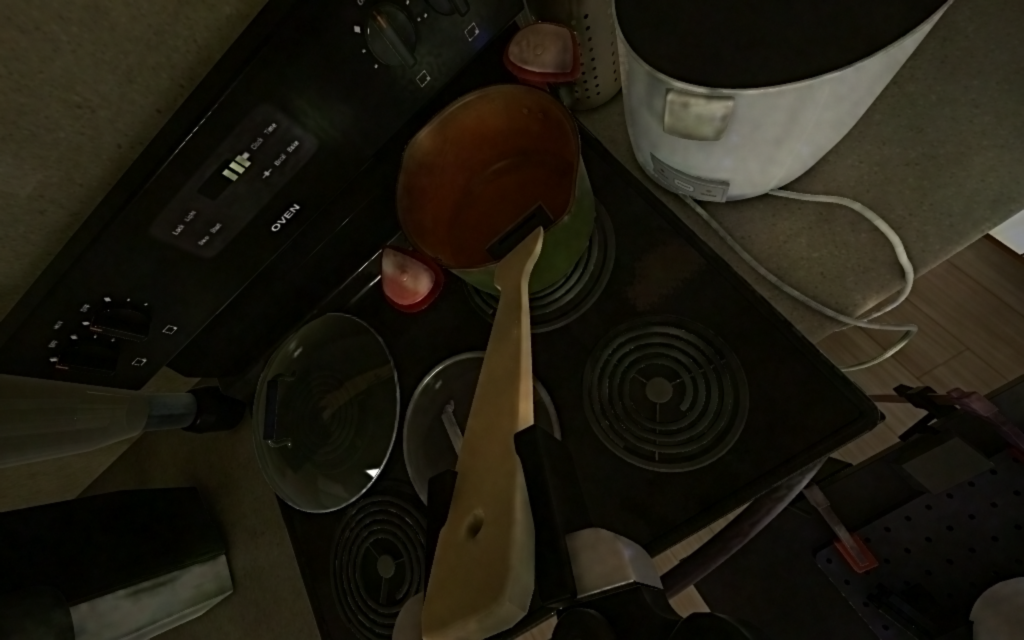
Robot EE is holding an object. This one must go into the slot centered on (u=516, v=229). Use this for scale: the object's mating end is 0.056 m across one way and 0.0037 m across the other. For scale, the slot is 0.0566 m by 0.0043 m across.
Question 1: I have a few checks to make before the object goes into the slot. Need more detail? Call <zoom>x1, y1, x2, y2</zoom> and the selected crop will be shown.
<zoom>460, 190, 610, 340</zoom>
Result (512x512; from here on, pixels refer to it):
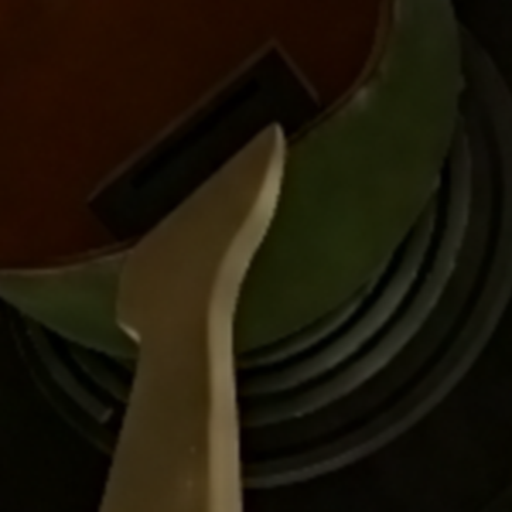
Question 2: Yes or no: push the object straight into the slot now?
No. Twist the object 3° clockwise, as seen from its back end. Shift the object 8.3 mm left and 1.6 mm down in the image. Then slide it straight in.
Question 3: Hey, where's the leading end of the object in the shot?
x=204, y=187
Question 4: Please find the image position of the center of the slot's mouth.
x=193, y=135
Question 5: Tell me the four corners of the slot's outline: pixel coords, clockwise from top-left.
x=128, y=181, x=253, y=77, x=261, y=88, x=136, y=190
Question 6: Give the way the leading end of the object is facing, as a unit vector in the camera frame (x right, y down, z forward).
[0.05, -0.44, 0.90]
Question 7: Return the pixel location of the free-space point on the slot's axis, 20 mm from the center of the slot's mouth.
x=190, y=146
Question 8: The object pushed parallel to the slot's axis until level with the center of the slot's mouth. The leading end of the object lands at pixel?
x=217, y=131
